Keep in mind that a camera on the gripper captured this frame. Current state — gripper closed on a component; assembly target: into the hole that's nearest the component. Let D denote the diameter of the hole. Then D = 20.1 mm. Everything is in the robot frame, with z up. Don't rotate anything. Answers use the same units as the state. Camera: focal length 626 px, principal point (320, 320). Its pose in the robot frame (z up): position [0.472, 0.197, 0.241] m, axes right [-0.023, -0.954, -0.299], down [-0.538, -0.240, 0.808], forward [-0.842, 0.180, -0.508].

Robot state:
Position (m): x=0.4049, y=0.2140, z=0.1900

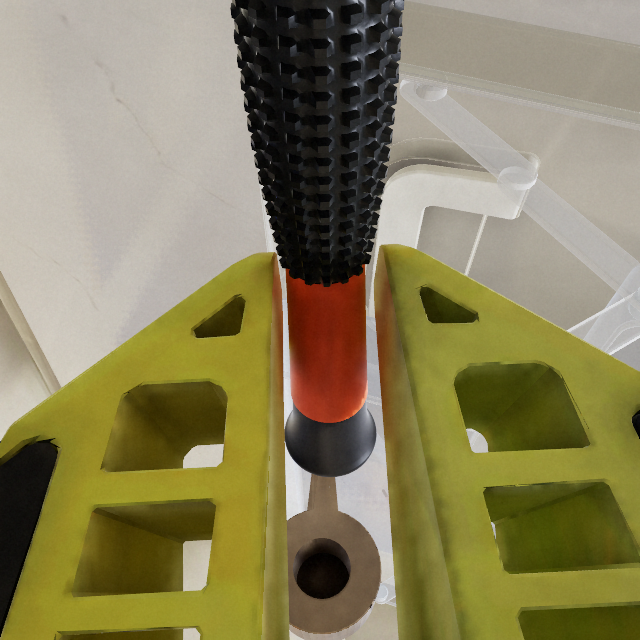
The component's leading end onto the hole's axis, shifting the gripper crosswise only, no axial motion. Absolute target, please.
x=0.4049, y=0.2185, z=0.1895
